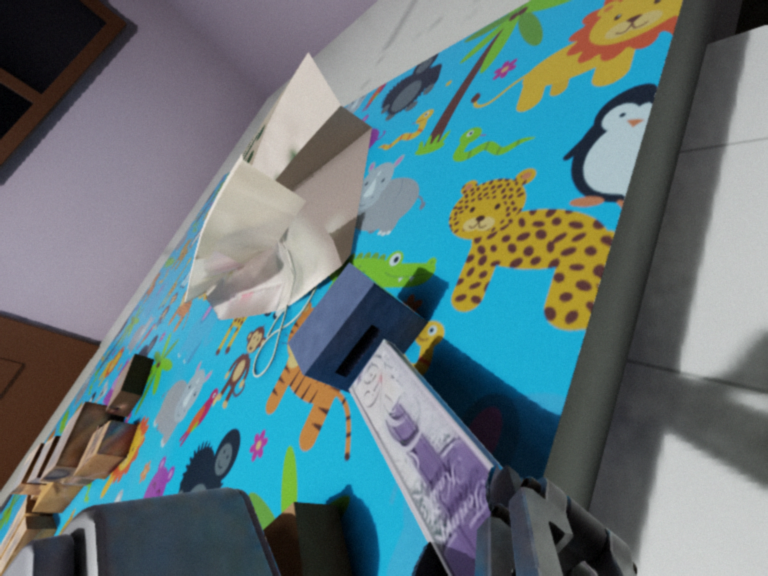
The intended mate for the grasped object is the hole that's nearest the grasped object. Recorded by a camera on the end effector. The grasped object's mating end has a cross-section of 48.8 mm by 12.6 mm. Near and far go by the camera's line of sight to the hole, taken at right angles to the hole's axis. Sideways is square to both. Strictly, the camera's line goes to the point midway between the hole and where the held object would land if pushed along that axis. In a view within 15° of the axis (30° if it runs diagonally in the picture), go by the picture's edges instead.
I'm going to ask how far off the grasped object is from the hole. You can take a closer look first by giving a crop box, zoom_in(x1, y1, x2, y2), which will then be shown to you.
zoom_in(220, 216, 580, 576)
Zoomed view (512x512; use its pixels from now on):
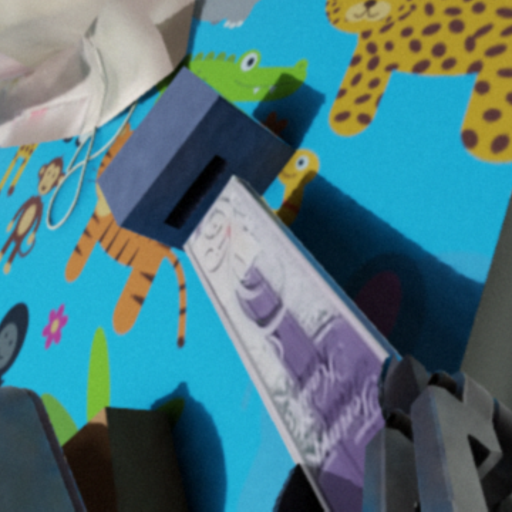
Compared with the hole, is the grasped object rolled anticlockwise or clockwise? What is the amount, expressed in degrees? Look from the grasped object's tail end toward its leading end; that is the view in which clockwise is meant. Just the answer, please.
anticlockwise, 3 degrees
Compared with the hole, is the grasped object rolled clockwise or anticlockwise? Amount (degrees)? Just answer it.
anticlockwise, 3 degrees
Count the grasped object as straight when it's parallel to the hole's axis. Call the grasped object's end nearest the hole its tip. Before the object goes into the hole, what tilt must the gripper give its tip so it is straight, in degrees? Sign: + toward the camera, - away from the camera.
+5°
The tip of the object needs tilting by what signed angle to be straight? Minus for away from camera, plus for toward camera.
+5°
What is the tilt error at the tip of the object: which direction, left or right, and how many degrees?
Right, 2°
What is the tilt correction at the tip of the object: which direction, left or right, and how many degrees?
Left, 2°
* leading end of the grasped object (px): (215,213)
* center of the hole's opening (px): (197,192)
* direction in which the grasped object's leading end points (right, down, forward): [-0.41, -0.35, 0.84]
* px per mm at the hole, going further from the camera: 1.2
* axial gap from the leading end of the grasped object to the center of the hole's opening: 22.6 mm
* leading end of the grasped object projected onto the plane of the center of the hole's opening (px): (198,191)
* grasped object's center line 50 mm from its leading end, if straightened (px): (262,275)
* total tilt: 6 degrees
